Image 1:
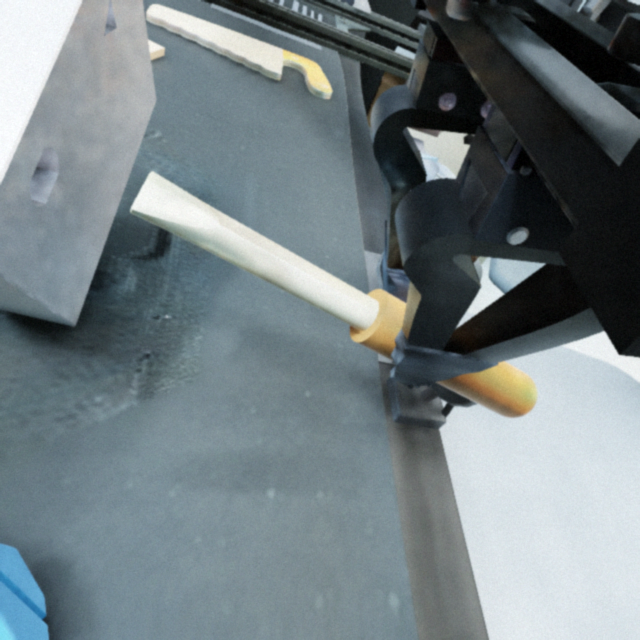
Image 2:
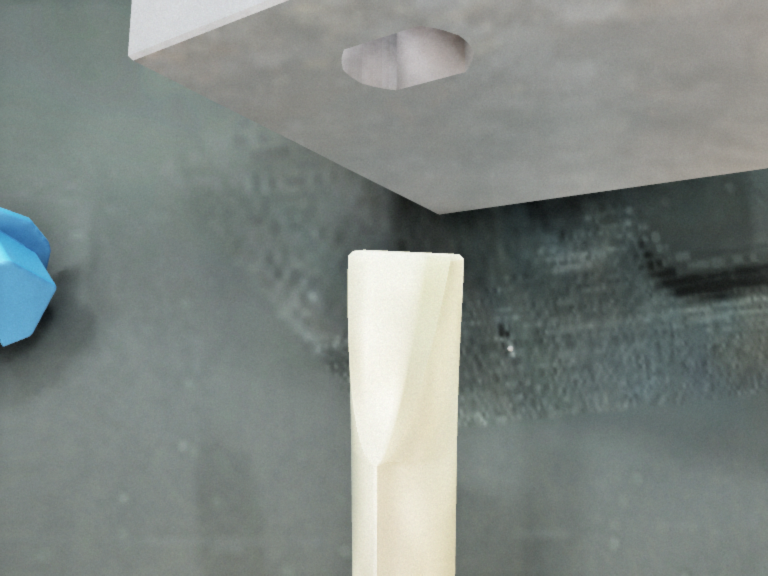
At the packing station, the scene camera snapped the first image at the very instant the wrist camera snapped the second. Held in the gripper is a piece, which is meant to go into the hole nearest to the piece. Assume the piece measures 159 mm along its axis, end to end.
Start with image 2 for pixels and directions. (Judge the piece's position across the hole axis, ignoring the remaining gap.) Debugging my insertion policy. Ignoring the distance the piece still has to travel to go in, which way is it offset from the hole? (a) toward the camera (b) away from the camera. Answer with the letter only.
a

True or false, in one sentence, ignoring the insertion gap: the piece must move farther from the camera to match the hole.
True, it must move farther from the camera.

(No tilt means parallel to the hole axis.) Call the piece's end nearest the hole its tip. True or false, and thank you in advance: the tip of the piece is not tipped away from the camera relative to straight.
True

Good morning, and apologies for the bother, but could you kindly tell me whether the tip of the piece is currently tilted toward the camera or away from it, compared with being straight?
Toward

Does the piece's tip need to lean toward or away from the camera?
It needs to lean away from the camera.
